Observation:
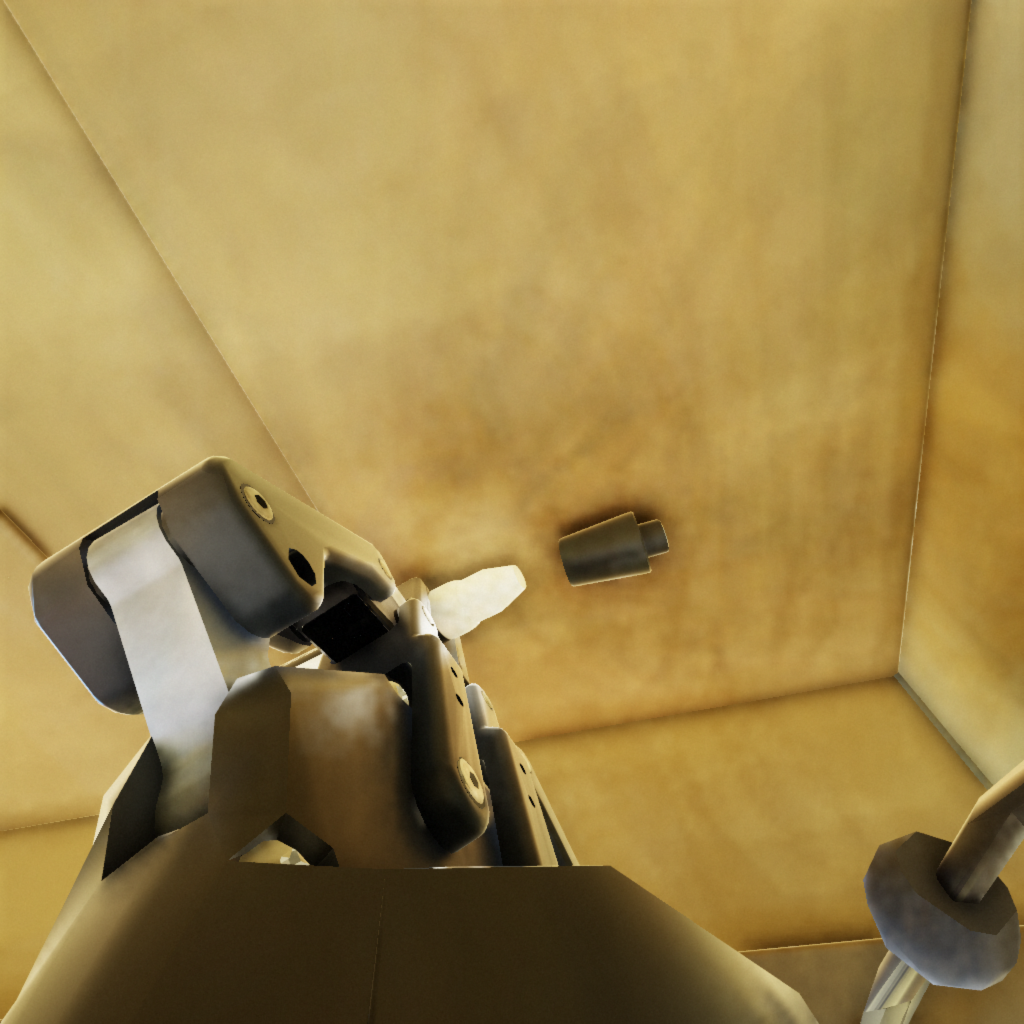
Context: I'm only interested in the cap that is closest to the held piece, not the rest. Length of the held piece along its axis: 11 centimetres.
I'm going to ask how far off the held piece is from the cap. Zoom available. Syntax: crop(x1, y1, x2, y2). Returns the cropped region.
crop(370, 450, 590, 670)
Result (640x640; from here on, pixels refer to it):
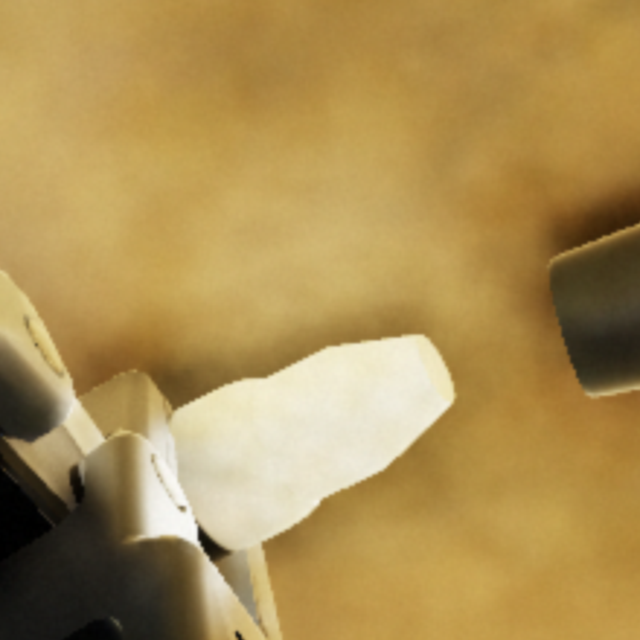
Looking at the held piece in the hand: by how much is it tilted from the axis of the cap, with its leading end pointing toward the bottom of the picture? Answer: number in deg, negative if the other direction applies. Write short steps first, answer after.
Leading end at [435, 368]
30 mm back along its center line: [202, 483]
If it were straight, that would be at [182, 439]
The difference has a component of 47.5 px toward the bottom of the picture
At about 9.08 px/mm, that's 47.5 / 9.08 = 5.2 mm
Its tail end leans asin(5.2 / 30) = 10° that way, so its leading end points toward the top of the picture
=> -10
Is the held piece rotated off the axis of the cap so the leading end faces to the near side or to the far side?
Near side
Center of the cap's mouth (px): [572, 326]
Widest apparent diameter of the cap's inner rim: 138 px
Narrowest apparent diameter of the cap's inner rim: 17 px
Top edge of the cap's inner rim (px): [553, 260]
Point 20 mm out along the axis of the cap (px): [397, 376]
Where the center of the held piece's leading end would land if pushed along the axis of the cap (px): [570, 330]
